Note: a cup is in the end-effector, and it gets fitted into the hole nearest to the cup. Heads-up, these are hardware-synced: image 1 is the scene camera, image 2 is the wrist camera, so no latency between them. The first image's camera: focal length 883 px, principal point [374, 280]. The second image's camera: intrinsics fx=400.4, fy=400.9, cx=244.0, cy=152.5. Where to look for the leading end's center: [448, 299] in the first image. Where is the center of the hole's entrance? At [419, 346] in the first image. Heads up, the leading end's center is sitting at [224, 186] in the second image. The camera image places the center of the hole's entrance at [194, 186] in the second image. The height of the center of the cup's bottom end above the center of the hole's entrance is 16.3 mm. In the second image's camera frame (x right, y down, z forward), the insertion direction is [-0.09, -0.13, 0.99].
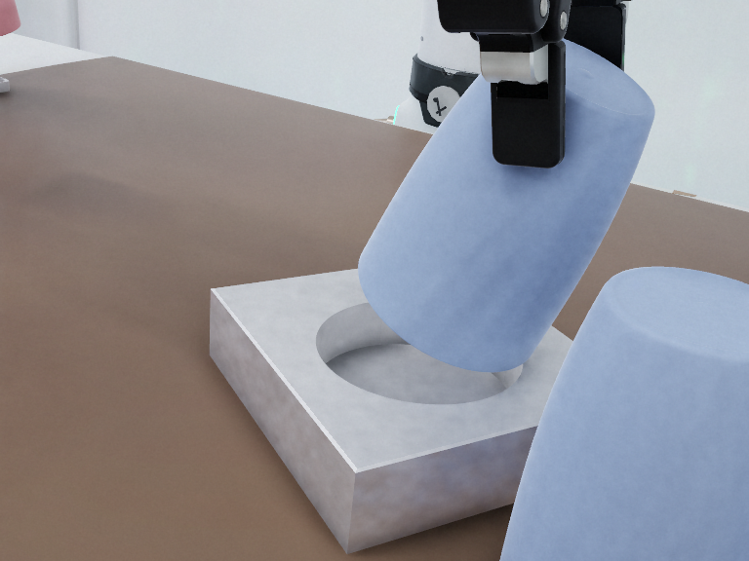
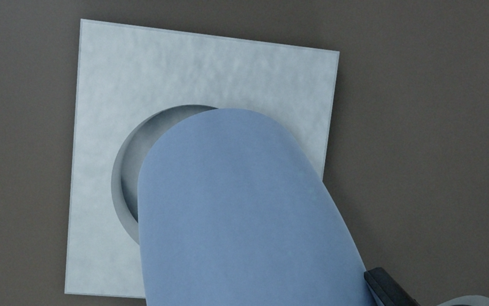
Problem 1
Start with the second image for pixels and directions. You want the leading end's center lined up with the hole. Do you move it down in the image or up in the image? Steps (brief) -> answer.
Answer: Leading end at [224, 186], hole at [194, 186]
Gap along the axis ≈ 16.3 mm
Pushed straight in, it lands at [223, 180]
Its miss has a component of 6.1 px up in the image
Scale that way ≈ 1.97 px/mm
Offset = 6.1 / 1.97 = 3.1 mm
Final answer: down
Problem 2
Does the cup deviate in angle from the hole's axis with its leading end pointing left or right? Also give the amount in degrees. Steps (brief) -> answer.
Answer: Leading end at [224, 186]
50 mm back along its center line: [248, 261]
If it were straight, that would be at [230, 218]
The difference has a component of 18.8 px right
At about 2.89 px/mm, that's 18.8 / 2.89 = 6.5 mm
Its rear end leans asin(6.5 / 50) = 7° that way, so its leading end points left
Final answer: left, 7°
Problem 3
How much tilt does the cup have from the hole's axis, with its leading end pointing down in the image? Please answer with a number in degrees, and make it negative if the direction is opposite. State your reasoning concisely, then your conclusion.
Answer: Leading end at [224, 186]
50 mm back along its center line: [248, 261]
If it were straight, that would be at [230, 218]
The difference has a component of 47.6 px down in the image
At about 2.8 px/mm, that's 47.6 / 2.8 = 17.0 mm
Its rear end leans asin(17.0 / 50) = 20° that way, so its leading end points up in the image
Final answer: -20
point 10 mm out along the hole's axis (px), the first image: [422, 324]
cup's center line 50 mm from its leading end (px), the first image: [507, 201]
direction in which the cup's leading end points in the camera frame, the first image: [-0.39, 0.73, 0.57]
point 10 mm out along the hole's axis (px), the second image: [193, 191]
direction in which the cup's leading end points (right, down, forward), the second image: [-0.21, -0.45, 0.87]
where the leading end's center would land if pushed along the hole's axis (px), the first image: [443, 335]
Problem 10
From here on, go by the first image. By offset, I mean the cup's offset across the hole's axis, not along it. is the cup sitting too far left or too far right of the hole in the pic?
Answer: too far right
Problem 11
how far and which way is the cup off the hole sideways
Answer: 8.7 mm right
